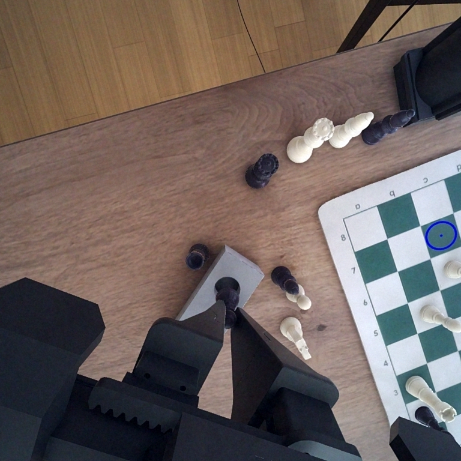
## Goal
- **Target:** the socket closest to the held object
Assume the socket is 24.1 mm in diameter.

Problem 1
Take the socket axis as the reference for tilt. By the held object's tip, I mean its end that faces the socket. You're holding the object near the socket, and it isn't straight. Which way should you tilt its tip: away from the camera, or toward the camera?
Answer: away
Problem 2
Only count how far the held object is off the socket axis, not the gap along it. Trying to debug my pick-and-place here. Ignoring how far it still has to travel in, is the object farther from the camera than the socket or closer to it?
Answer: Farther
